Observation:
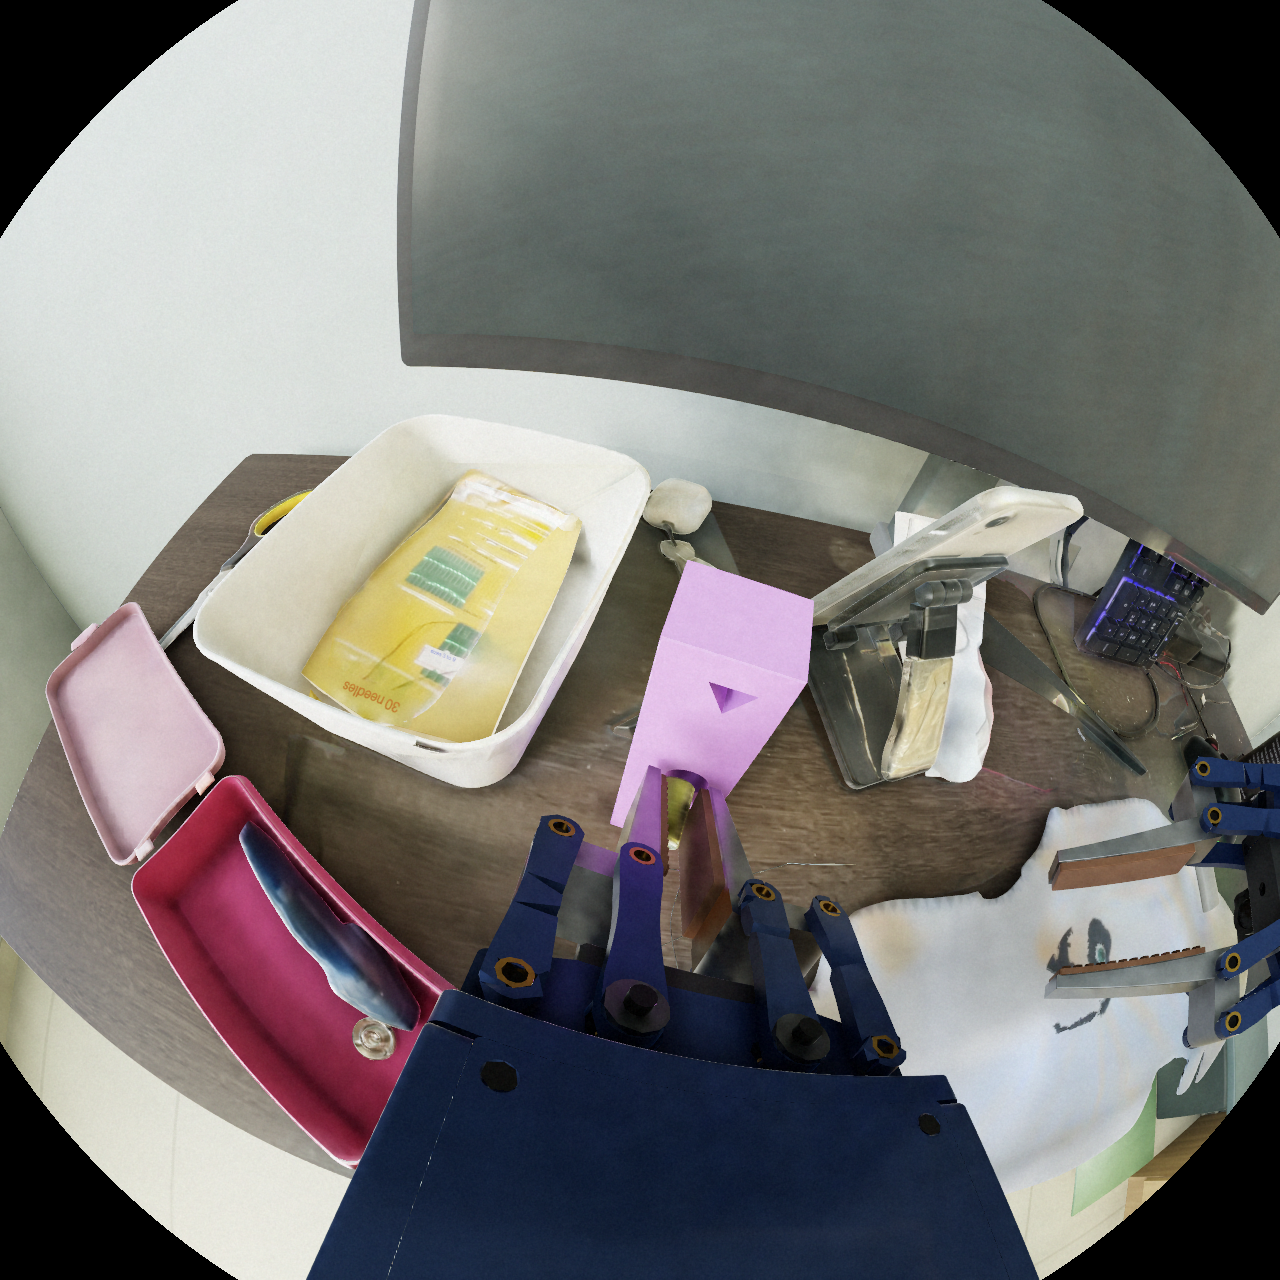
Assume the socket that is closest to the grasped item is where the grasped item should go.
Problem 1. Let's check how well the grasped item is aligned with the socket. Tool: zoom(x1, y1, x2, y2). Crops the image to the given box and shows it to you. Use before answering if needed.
zoom(620, 730, 730, 840)
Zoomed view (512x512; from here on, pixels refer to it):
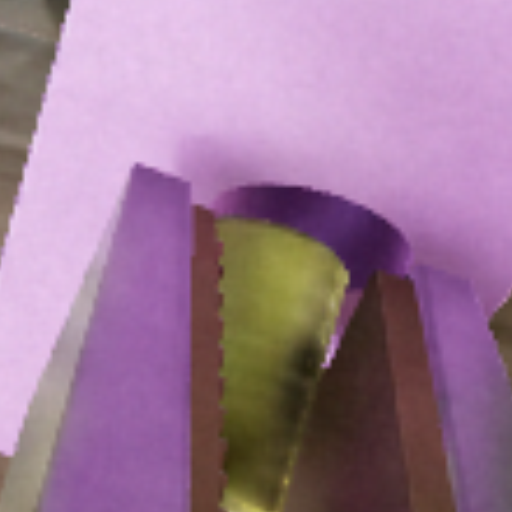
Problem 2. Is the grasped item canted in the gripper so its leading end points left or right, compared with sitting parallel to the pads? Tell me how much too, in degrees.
0 deg
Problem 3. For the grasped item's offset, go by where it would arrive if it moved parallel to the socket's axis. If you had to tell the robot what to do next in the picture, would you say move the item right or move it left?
I'd say move it right.
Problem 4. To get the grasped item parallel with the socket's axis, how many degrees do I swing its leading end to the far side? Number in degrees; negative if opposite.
7
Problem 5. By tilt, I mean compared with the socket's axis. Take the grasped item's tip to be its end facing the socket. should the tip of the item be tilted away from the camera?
yes
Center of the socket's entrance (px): (309, 239)
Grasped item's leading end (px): (268, 247)
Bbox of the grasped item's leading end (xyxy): [186, 210, 350, 281]
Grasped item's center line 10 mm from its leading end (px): (233, 369)
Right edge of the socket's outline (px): (414, 266)
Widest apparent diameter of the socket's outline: 213 px
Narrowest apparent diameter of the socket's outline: 95 px
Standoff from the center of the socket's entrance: 0.0017 m
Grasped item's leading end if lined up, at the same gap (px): (303, 258)
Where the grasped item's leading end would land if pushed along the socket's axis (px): (273, 227)
